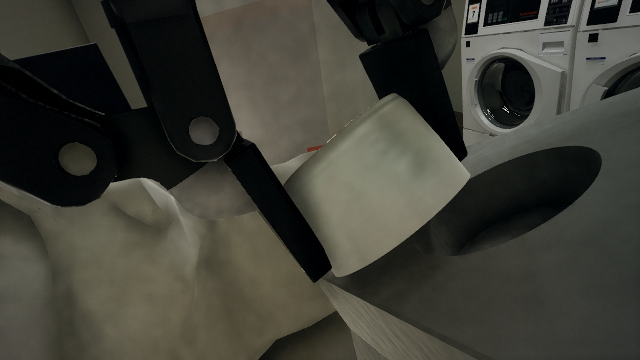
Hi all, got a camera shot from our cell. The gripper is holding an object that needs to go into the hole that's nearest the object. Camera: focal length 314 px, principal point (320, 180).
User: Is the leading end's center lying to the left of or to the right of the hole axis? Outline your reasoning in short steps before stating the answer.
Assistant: Leading end at (398, 226), hole at (490, 198)
Gap along the axis ≈ 5.7 mm
Pushed straight in, it lands at (410, 243)
Its miss has a component of 91.1 px to the left
Scale that way ≈ 3.96 px/mm
Offset = 91.1 / 3.96 = 23.0 mm
Answer: Left
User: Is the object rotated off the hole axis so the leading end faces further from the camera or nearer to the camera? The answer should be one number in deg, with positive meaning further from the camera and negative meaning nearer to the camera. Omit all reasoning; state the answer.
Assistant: -8
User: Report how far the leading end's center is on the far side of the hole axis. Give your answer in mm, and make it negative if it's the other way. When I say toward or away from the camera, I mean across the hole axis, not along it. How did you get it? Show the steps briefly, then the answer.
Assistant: Leading end at (398, 226), hole at (490, 198)
Gap along the axis ≈ 5.7 mm
Pushed straight in, it lands at (410, 243)
Its miss has a component of 1.1 px further from the camera
Scale that way ≈ 1.45 px/mm
Offset = 1.1 / 1.45 = 0.8 mm
Answer: 0.8
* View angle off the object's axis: 81°
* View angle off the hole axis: 69°
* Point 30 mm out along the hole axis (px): (423, 99)
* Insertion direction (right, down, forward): [0.58, 0.82, 0.05]
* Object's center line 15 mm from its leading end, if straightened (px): (366, 181)
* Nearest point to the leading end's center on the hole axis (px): (477, 180)
